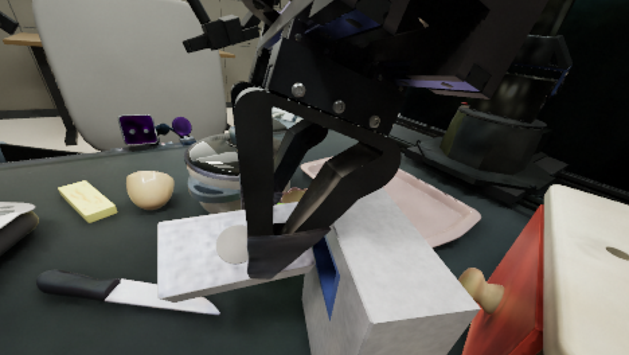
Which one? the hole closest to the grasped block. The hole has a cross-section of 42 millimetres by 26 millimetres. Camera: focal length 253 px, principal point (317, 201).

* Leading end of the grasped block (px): (305, 237)
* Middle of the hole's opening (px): (322, 258)
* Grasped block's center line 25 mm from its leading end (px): (260, 245)
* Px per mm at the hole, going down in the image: 2.0
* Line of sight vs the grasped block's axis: 78.5°
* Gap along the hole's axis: 6 mm
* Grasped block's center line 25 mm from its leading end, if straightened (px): (260, 239)
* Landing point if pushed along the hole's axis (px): (316, 236)

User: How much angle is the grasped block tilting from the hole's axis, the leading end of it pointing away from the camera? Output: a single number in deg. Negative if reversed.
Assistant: 1.4

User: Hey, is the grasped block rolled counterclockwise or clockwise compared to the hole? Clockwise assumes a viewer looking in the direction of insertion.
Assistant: Clockwise

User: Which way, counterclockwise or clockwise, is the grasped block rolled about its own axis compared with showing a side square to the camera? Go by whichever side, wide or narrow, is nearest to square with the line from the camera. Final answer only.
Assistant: Counterclockwise

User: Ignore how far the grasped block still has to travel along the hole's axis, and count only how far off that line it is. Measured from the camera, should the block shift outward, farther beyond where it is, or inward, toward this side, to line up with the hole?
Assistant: Inward

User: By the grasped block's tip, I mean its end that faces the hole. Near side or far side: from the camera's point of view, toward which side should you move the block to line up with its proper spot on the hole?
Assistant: Near side

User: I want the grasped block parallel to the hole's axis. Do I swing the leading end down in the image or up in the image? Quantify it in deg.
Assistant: 7.4° down
